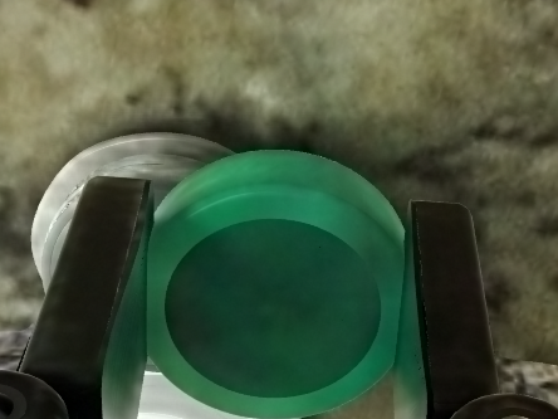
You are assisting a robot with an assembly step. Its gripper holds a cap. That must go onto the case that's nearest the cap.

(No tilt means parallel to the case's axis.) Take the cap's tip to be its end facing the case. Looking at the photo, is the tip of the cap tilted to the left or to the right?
To the left.
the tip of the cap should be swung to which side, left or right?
right
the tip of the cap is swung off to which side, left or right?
left
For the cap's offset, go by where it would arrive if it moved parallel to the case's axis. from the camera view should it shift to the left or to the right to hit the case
to the left
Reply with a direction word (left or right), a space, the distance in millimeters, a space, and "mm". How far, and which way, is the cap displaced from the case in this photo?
right 13.1 mm
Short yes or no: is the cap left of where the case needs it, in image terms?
No
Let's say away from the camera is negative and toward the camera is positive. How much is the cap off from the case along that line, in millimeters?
+7.0 mm
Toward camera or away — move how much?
7.0 mm away from the camera.
